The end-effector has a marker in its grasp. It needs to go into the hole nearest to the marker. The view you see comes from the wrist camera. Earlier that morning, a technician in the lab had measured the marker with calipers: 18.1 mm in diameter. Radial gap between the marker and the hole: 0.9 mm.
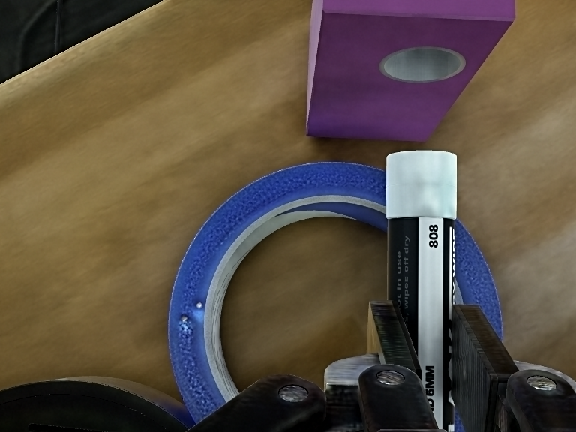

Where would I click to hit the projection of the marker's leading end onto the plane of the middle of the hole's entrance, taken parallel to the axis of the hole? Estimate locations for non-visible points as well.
[421, 69]
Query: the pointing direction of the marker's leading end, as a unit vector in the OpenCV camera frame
[0.02, -1.00, 0.07]
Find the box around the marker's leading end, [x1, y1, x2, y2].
[386, 150, 456, 161]
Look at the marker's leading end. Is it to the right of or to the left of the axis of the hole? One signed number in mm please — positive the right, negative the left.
0
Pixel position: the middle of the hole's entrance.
[421, 65]
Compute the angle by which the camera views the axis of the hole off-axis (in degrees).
66 degrees
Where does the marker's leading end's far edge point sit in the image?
[421, 161]
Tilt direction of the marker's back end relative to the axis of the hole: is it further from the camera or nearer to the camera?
Further
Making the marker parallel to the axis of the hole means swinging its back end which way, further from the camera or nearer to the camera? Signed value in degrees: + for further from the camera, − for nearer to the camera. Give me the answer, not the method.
-7
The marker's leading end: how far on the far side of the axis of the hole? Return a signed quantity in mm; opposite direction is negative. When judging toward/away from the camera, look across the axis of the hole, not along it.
2
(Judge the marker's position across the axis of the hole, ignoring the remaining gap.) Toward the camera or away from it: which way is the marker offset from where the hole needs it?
Away
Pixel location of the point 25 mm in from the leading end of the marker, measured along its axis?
[420, 250]
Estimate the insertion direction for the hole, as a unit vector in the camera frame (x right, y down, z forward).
[0.04, -0.98, 0.19]
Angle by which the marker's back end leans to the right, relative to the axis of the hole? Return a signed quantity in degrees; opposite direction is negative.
0
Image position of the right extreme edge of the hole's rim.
[460, 64]
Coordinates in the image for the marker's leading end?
[421, 156]
